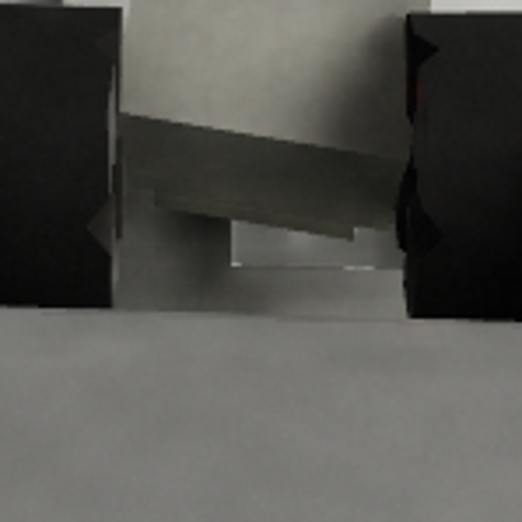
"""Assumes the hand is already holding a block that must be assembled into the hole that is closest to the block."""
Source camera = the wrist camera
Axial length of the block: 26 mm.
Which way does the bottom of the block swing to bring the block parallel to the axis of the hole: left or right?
Left

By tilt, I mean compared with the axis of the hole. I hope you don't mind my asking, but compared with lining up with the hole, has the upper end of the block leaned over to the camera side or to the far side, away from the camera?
Far side

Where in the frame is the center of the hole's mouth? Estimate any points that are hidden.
(341, 208)

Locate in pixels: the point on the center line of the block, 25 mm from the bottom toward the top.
(270, 61)

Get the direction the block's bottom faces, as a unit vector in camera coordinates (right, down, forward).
[0.06, 0.42, 0.90]

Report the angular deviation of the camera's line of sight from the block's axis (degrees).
19°

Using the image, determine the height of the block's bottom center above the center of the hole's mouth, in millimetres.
4.4 mm

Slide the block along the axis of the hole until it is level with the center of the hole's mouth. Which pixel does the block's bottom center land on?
(257, 191)

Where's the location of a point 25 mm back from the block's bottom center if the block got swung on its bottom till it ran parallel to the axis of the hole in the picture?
(278, 80)
